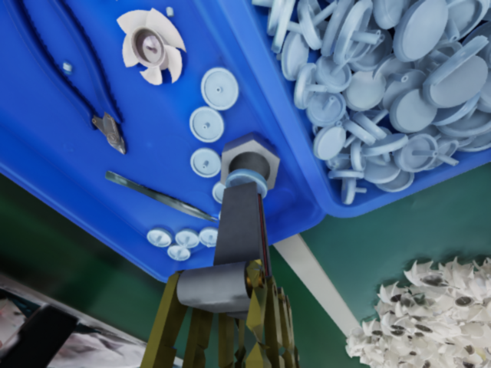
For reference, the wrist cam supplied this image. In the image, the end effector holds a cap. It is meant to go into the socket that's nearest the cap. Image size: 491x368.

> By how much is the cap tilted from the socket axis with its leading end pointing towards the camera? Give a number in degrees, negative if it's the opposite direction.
+20.0
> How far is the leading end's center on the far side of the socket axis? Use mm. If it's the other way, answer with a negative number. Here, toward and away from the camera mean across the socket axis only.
-1.4
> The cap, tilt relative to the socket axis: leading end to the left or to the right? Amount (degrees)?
14.7° right
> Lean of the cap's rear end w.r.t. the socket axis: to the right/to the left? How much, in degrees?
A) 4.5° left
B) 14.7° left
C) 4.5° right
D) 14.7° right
B
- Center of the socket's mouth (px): (249, 171)
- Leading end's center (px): (247, 183)
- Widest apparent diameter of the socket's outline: 42 px
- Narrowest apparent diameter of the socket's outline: 38 px
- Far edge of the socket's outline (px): (250, 189)
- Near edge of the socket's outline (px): (248, 151)
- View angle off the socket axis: 24.3°
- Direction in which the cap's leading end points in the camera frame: [0.22, -0.74, 0.64]
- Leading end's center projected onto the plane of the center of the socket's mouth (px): (246, 170)
